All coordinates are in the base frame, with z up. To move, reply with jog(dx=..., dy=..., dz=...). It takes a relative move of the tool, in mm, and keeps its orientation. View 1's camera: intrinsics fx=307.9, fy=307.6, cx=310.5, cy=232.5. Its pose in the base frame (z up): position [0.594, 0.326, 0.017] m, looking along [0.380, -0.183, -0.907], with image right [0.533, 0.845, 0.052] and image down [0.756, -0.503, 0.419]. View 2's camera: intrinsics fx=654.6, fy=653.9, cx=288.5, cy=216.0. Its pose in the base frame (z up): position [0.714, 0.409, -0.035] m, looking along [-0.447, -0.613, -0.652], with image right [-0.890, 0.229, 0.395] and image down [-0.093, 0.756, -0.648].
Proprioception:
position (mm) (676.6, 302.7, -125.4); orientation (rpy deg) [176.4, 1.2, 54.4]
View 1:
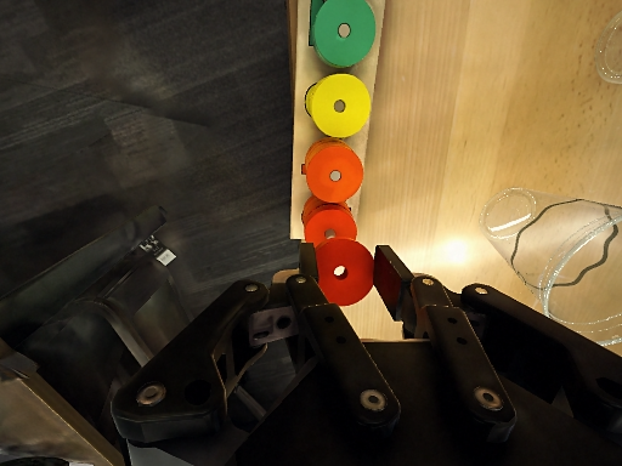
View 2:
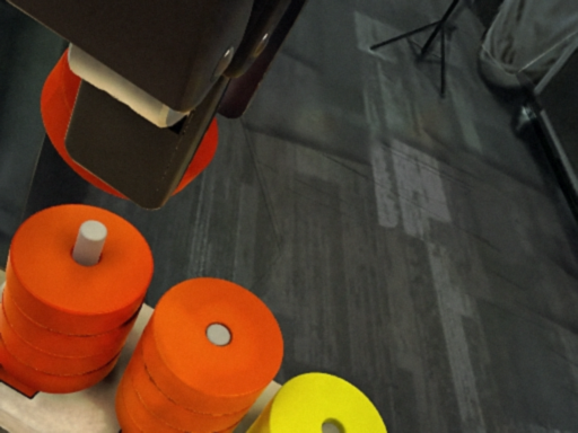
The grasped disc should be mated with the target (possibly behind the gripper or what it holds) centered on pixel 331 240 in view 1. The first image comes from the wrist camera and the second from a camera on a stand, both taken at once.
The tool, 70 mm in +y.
jog(dx=0.0, dy=70.0, dz=0.0)
